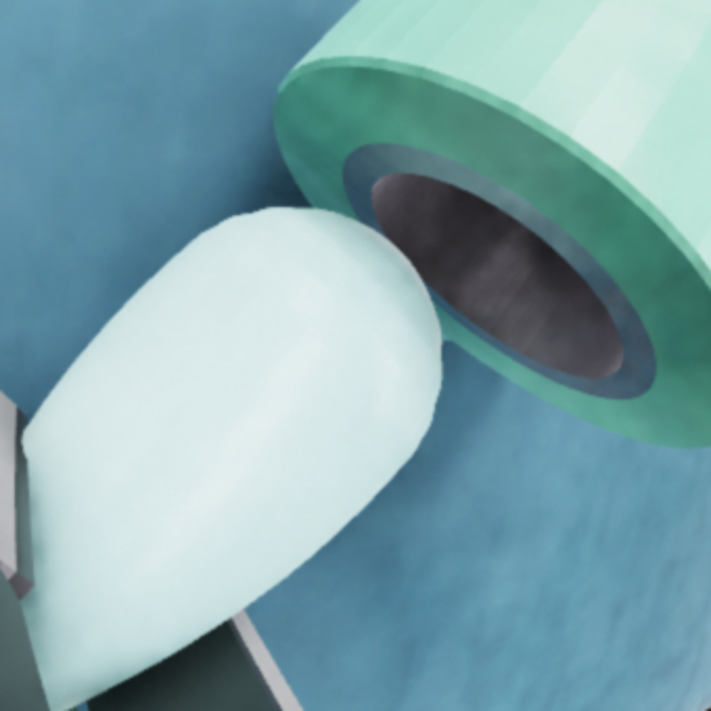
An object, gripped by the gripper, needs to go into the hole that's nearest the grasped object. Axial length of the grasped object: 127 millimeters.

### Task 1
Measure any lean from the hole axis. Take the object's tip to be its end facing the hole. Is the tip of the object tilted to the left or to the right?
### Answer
The tip is tilted to the right.
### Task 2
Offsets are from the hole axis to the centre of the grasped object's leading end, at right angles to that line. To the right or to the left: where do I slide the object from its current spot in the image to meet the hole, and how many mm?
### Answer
To the right, 10 mm
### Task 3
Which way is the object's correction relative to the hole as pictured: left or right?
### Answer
Right
